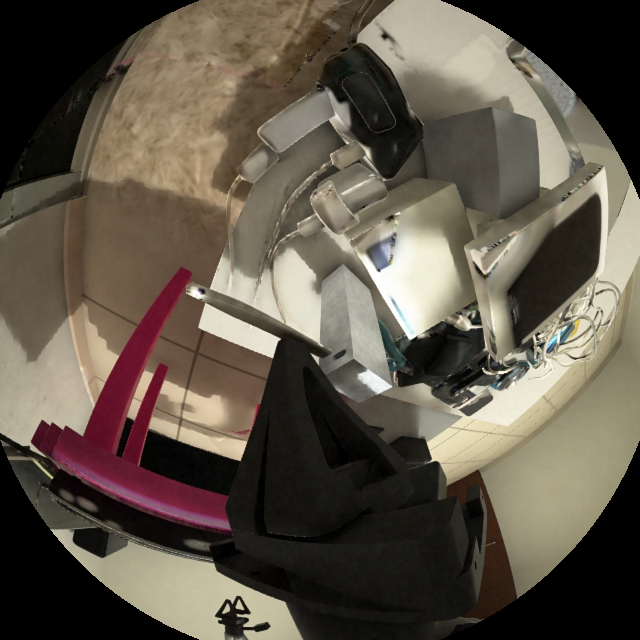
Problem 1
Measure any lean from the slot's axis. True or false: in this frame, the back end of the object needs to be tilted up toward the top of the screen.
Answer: True
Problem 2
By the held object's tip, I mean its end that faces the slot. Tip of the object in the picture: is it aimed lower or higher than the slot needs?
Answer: higher
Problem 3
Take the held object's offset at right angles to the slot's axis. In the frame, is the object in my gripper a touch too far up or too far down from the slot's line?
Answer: down
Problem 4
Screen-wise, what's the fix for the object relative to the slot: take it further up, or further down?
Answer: Take it further up on the screen.
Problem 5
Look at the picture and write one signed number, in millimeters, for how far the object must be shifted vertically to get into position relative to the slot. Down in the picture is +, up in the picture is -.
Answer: -3.3 mm
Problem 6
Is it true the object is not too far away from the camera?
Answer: No
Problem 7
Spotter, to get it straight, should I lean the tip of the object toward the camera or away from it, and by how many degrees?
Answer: Toward the camera, 4.8°
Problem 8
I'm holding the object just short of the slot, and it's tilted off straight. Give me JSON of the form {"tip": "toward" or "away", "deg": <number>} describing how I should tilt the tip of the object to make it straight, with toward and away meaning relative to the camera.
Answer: {"tip": "toward", "deg": 4.8}
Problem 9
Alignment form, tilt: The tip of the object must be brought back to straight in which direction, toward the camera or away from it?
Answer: The tip must be brought back 4.8° toward the camera.
